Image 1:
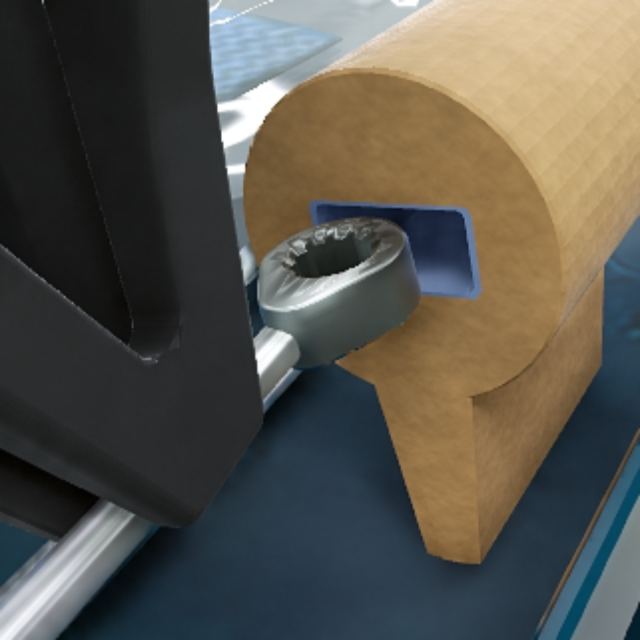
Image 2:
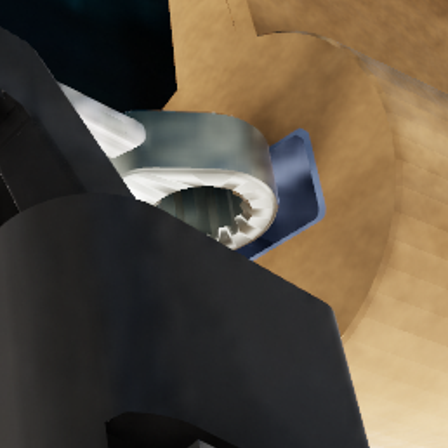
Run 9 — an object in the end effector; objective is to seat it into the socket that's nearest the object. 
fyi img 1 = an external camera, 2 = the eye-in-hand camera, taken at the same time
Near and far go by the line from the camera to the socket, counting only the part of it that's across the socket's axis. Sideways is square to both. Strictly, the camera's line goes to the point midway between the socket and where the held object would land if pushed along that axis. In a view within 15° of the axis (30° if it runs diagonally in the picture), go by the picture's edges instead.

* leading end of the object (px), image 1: [374, 245]
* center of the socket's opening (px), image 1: [393, 249]
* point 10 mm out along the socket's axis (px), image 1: [353, 288]
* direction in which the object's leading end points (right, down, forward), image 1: [0.40, -0.59, 0.70]
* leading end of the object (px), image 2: [250, 211]
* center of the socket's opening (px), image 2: [245, 213]
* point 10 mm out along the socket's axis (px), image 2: [180, 188]
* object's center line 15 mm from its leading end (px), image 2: [149, 165]
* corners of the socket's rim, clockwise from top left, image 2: [175, 210], [301, 130], [320, 216], [190, 294]
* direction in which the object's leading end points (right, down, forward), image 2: [0.78, 0.40, 0.48]
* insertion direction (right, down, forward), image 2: [0.77, 0.35, 0.53]
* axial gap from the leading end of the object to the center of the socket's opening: 1.2 mm
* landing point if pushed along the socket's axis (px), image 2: [258, 214]
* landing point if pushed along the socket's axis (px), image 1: [379, 240]

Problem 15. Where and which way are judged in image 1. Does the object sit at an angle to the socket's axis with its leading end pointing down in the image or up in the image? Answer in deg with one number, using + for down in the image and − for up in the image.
-3

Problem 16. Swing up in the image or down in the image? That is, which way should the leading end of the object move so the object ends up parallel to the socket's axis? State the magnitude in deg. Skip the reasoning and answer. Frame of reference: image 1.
3 deg down

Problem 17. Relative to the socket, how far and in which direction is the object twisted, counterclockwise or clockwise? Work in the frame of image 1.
It's twisted 2° counterclockwise.

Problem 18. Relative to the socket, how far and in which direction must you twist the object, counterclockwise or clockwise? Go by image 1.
Twist it 2° clockwise.

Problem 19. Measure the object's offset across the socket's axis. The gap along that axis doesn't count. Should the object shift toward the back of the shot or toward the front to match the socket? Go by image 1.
Toward the front

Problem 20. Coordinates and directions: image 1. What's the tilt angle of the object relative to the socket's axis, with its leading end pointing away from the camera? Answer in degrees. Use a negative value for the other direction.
-2

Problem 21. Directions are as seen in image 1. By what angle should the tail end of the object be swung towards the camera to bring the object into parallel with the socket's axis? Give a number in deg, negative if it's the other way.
2

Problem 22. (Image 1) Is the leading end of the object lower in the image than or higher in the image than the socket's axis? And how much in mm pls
1.9 mm higher

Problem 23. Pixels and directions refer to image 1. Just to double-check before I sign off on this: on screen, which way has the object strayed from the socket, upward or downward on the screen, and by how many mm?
Upward, 1.9 mm

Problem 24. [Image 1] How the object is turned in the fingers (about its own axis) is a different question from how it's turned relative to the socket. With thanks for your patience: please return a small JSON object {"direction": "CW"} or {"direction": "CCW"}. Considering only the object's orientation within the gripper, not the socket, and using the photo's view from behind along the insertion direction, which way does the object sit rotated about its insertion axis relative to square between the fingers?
{"direction": "CW"}

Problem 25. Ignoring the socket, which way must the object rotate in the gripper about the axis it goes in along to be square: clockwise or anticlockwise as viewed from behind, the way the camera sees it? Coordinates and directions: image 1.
anticlockwise
